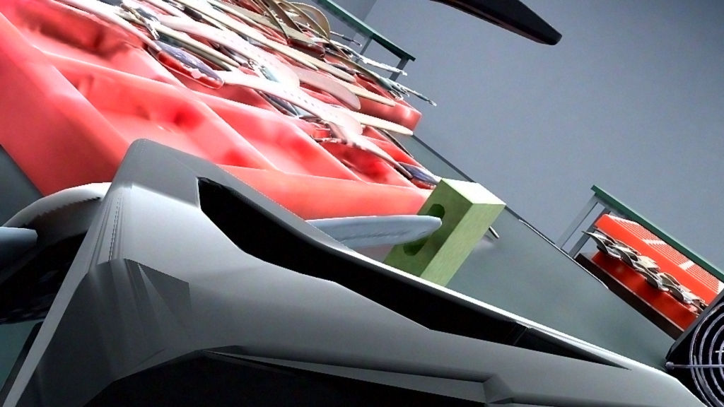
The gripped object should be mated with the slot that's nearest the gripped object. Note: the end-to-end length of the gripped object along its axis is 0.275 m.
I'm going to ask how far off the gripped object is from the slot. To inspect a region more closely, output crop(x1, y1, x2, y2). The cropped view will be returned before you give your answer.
crop(360, 120, 530, 290)
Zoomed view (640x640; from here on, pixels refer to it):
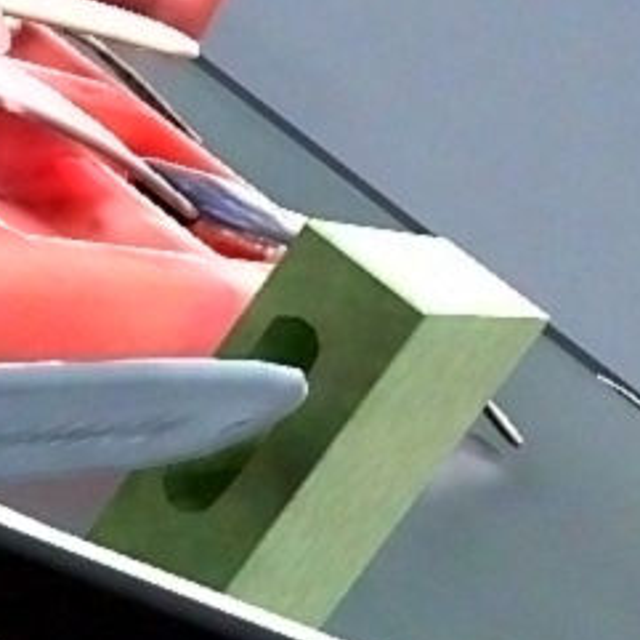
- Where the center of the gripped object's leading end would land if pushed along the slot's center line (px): [271, 415]
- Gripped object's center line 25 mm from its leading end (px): [172, 420]
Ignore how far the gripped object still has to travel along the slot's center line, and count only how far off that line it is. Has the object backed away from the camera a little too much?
No
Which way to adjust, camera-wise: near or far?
Far.
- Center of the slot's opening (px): [241, 417]
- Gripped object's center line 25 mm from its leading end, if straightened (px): [170, 423]
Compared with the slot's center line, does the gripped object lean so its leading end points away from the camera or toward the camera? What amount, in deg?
0°
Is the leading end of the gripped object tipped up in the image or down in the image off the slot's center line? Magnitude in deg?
1° down
